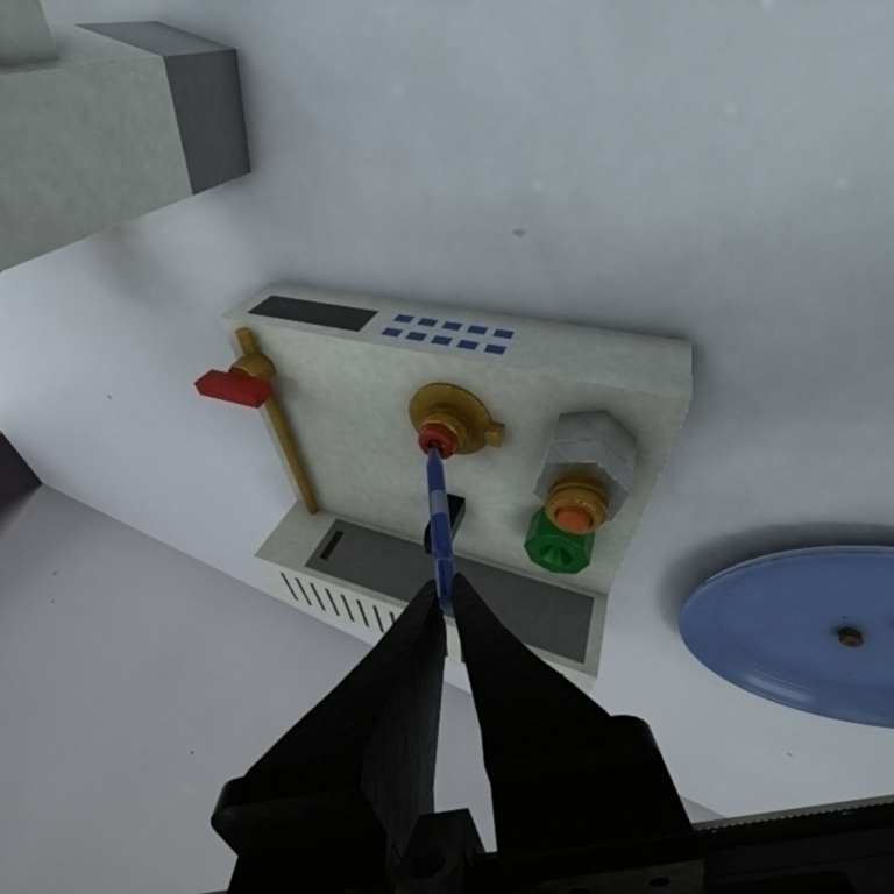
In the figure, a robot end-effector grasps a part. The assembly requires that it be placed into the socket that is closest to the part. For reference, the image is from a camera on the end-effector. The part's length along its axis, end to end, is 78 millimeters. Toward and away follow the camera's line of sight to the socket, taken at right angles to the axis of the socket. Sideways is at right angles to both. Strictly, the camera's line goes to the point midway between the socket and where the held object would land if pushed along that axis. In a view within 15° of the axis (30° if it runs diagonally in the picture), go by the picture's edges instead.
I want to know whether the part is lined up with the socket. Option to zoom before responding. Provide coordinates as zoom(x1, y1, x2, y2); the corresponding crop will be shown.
zoom(360, 410, 480, 530)
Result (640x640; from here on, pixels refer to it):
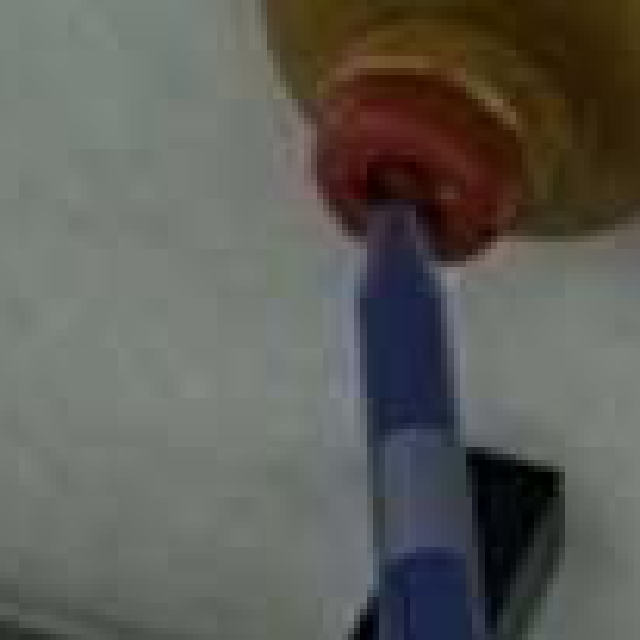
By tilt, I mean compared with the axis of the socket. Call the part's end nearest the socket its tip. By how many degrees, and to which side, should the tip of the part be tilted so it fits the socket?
23° to the right
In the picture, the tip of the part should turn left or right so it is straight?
right
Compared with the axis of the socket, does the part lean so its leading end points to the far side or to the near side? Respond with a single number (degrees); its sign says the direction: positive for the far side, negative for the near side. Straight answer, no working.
12
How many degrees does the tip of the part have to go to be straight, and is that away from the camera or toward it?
12°, toward the camera
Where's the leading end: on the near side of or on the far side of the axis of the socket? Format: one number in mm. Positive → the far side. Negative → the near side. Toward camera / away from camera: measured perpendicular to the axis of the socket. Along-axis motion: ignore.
-0.4
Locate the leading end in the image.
(392, 214)
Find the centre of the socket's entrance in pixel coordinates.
(398, 200)
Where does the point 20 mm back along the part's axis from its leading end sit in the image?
(408, 381)
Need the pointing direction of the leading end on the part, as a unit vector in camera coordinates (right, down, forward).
[-0.09, -0.67, 0.73]
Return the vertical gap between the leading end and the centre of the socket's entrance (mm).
2.0
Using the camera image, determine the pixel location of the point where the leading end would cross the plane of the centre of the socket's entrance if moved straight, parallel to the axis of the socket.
(401, 198)
